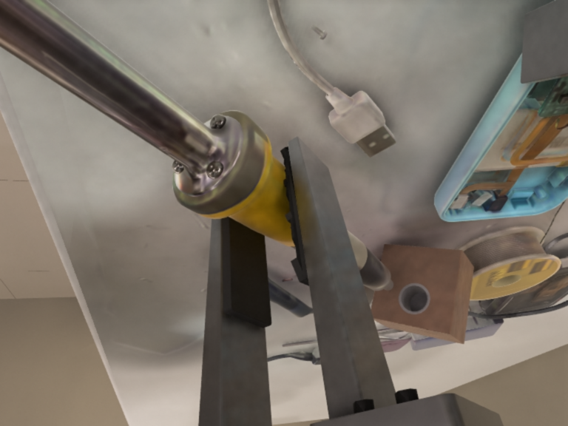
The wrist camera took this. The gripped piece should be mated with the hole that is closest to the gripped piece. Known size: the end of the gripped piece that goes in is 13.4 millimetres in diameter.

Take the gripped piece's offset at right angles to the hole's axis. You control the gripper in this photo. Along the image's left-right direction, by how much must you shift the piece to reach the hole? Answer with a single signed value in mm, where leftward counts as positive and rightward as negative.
-7.3 mm

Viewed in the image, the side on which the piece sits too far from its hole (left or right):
Left

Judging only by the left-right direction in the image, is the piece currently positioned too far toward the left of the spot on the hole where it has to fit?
Yes

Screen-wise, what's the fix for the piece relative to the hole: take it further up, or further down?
Take it further down on the screen.

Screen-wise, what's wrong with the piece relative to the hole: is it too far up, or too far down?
It's too far up on the screen.
